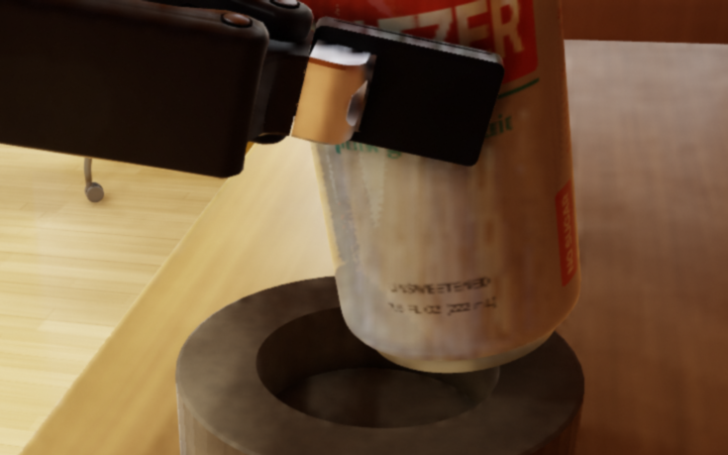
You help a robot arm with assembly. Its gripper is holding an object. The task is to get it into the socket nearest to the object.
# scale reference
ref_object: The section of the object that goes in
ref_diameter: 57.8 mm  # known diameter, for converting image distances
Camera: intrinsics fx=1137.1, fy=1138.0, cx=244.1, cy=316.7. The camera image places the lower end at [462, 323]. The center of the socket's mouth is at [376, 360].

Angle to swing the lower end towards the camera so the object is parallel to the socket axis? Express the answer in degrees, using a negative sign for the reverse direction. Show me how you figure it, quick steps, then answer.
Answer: If it were straight, the object would be seen about 62° from end-on
It's seen about 60° from end-on
Its top leans 62 - 60 = 2° nearer to the camera, so its lower end points further from the camera
Answer: 2

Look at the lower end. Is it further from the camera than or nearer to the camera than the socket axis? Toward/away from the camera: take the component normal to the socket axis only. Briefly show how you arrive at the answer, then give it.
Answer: Lower end at [462, 323], socket at [376, 360]
Gap along the axis ≈ 9.9 mm
Pushed straight in, it lands at [460, 357]
Its miss has a component of 7.8 px further from the camera
Scale that way ≈ 1.99 px/mm
Offset = 7.8 / 1.99 = 3.9 mm
Answer: Further

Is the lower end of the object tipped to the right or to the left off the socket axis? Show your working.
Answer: Lower end at [462, 323]
50 mm back along its center line: [437, 135]
If it were straight, that would be at [476, 129]
The difference has a component of 39.1 px to the left
At about 4.46 px/mm, that's 39.1 / 4.46 = 8.8 mm
Its top leans asin(8.8 / 50) = 10° that way, so its lower end points to the right
Answer: Right

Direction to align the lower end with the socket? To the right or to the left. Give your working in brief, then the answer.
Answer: Lower end at [462, 323], socket at [376, 360]
Gap along the axis ≈ 9.9 mm
Pushed straight in, it lands at [460, 357]
Its miss has a component of 83.4 px to the right
Scale that way ≈ 4.01 px/mm
Offset = 83.4 / 4.01 = 20.8 mm
Answer: Left

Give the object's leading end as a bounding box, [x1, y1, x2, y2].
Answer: [368, 277, 560, 375]

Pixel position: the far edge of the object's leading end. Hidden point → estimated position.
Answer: [461, 278]

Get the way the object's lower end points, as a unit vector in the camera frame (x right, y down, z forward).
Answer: [0.20, 0.86, 0.47]
